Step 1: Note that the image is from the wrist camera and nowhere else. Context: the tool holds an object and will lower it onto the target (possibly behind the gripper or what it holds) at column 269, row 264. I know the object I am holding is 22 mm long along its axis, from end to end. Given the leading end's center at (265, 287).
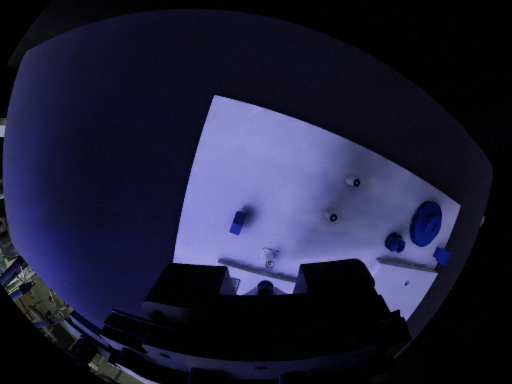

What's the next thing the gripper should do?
Tilt the object's tail end 9° away from the viewer, pivoting on its leading end. Move the object 5 mm to the right and 7 mm toward the viewer. Then guide it straight on.
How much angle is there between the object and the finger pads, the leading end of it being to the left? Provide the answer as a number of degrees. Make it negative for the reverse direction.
1
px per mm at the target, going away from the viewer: 0.8
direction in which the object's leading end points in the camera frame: [0.03, -0.02, 1.00]
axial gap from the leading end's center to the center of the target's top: 26 mm
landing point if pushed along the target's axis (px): (264, 271)
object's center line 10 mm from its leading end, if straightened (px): (265, 294)
